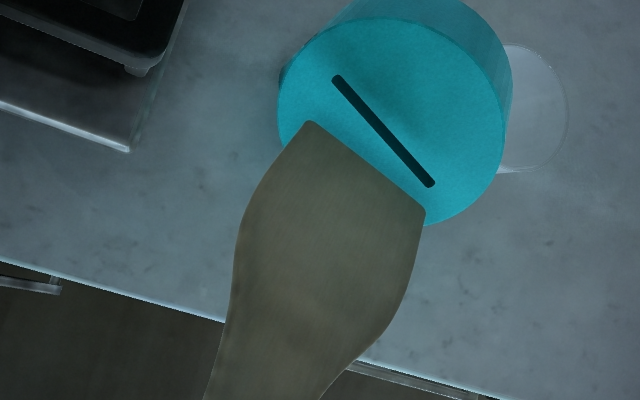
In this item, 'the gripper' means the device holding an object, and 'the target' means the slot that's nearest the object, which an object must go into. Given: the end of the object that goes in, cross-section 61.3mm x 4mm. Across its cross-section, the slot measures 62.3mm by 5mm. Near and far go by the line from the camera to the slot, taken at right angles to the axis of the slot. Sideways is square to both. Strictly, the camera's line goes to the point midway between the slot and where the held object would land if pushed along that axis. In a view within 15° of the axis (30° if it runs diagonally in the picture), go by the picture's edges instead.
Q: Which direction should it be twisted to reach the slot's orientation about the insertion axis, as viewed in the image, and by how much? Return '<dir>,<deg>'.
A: clockwise,10
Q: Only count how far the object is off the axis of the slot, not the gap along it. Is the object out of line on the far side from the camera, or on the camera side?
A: On the far side from the camera, 4.8 mm.
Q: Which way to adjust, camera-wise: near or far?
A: Near.
